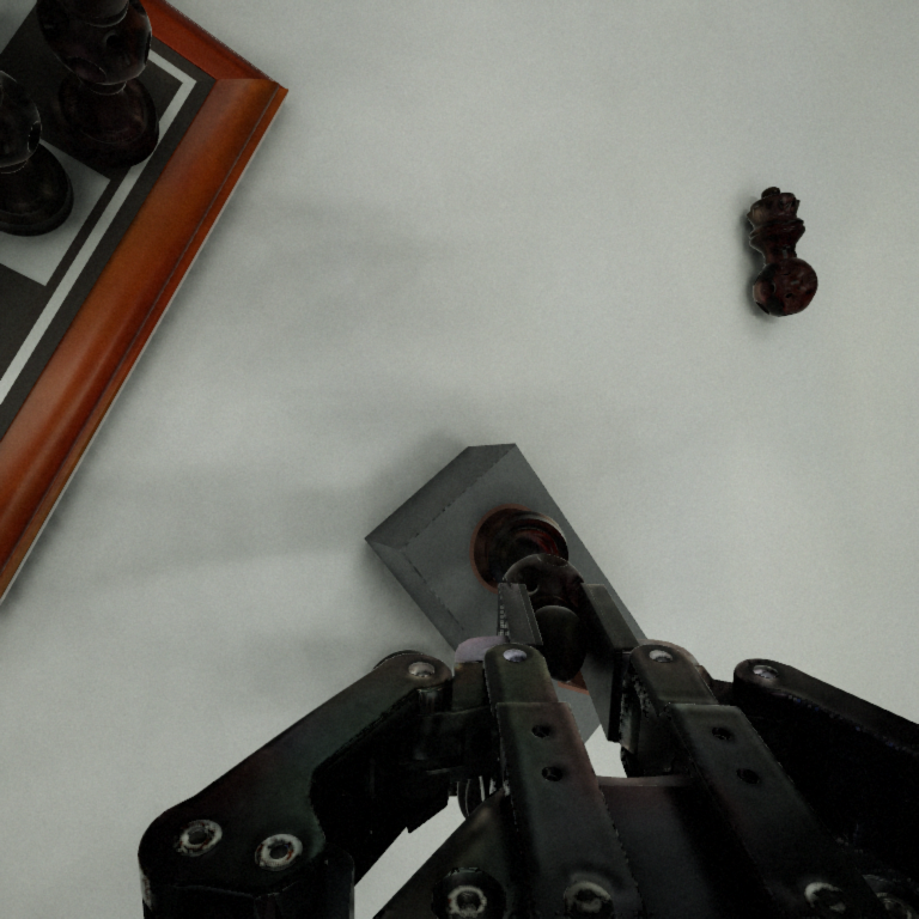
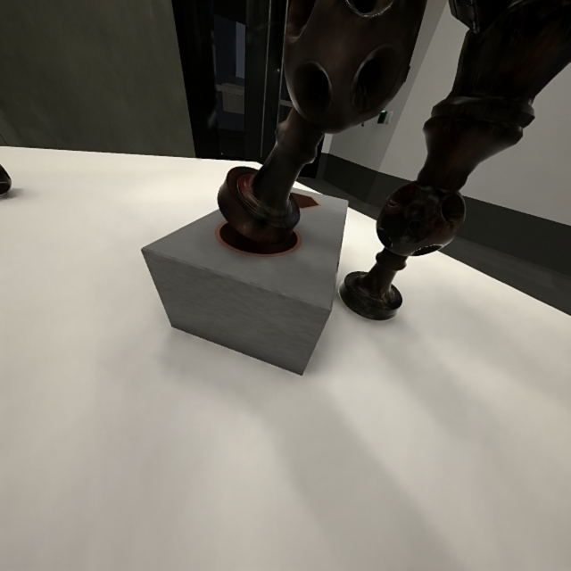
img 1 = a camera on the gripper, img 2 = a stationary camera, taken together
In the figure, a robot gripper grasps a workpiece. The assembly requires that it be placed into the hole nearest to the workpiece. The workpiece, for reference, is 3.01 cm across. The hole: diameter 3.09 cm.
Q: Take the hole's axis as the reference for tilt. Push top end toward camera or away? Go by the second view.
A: away
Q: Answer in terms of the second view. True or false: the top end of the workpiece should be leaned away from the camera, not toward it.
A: True
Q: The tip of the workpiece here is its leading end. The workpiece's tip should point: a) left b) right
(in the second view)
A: b
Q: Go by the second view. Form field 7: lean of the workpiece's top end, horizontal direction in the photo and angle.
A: Right, 21.5°
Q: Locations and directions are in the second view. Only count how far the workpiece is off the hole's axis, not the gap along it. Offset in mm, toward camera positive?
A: -1.7 mm
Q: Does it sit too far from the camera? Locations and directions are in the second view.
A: Yes.
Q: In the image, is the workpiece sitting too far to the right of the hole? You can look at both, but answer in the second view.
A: No
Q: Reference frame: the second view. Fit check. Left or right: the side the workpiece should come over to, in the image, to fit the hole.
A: Right
